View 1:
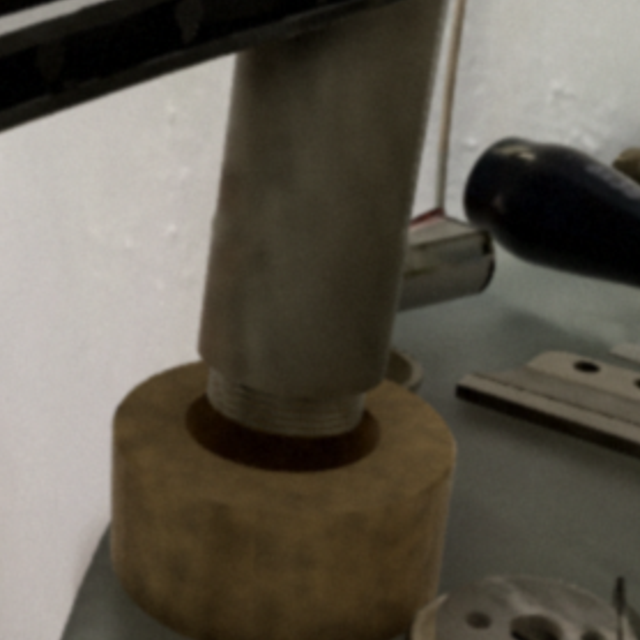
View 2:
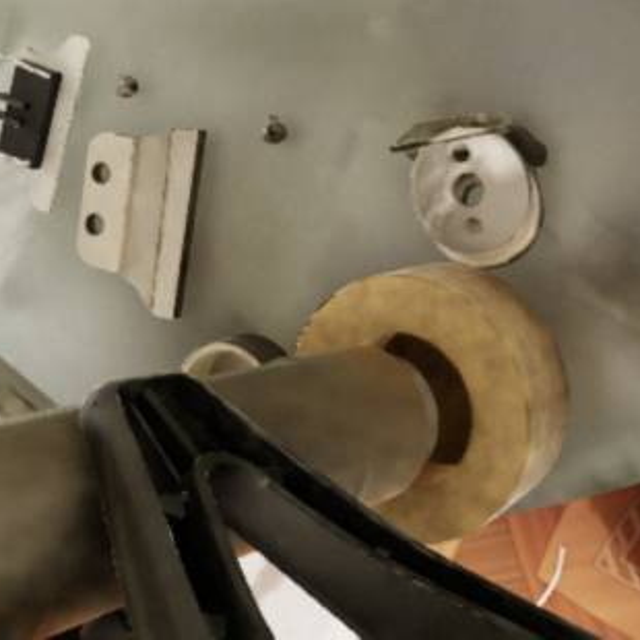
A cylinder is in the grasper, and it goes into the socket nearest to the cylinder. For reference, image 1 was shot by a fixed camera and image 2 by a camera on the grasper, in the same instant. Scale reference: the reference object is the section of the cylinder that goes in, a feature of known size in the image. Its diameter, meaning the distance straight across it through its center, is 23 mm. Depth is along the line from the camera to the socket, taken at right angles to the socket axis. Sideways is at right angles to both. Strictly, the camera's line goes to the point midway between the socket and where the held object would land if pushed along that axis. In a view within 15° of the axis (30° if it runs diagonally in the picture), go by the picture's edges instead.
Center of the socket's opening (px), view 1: (282, 422)
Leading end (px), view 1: (283, 406)
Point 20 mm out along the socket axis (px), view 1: (293, 268)
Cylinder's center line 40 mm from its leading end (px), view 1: (332, 79)
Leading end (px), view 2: (386, 414)
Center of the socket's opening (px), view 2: (400, 409)
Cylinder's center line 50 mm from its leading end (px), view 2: (153, 486)
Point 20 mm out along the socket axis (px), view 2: (335, 440)
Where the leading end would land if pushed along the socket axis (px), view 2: (390, 413)
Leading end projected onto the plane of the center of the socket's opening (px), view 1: (282, 415)

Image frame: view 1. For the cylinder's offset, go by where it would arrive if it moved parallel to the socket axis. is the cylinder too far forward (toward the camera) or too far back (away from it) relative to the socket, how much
too far back, 1.9 mm

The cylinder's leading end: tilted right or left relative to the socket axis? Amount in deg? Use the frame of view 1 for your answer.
Left, 4°

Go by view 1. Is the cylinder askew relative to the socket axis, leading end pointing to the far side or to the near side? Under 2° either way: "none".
Near side

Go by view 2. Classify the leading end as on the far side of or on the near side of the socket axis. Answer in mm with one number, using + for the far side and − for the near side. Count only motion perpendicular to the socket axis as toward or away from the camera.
1.9
